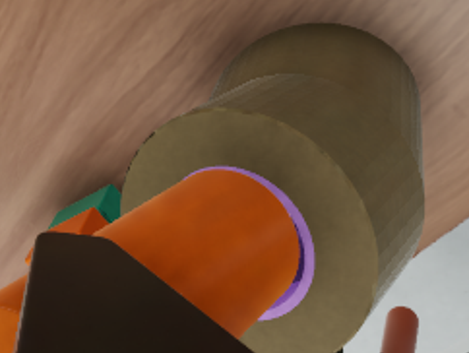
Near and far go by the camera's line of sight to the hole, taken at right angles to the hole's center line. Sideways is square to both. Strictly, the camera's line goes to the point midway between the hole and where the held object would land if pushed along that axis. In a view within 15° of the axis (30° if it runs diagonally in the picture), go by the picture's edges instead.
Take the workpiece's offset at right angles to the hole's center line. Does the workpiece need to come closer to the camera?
No.
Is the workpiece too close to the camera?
Yes.
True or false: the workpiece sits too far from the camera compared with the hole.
False
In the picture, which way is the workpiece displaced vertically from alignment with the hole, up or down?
Up
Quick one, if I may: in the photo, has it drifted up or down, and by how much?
Up, 1.6 mm
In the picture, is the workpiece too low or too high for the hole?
It's too high in the picture.
